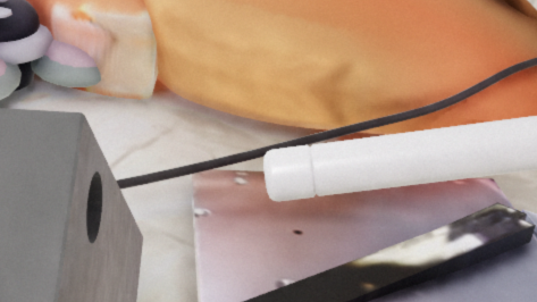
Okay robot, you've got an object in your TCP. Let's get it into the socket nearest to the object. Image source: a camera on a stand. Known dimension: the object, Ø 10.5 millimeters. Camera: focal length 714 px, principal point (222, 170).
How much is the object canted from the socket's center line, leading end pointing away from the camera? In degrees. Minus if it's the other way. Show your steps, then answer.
If it were straight, the object would be seen about 92° from end-on
It's seen about 86° from end-on
Its back end leans 92 - 86 = 6° closer to the camera, so its leading end points farther from the camera
Final answer: 6
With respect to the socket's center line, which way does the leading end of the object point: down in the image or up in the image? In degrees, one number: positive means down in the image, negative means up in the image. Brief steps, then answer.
Leading end at (265, 176)
30 mm back along its center line: (417, 157)
If it were straight, that would be at (416, 185)
The difference has a component of 27.1 px up in the image
At about 5.05 px/mm, that's 27.1 / 5.05 = 5.4 mm
Its back end leans asin(5.4 / 30) = 10° that way, so its leading end points down in the image
Final answer: 10
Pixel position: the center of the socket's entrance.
(94, 207)
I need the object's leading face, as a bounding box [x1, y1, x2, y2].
[262, 151, 269, 201]
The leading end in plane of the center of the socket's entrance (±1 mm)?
no
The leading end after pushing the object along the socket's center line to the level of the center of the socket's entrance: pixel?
(96, 166)
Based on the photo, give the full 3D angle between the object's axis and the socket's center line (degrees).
12 deg
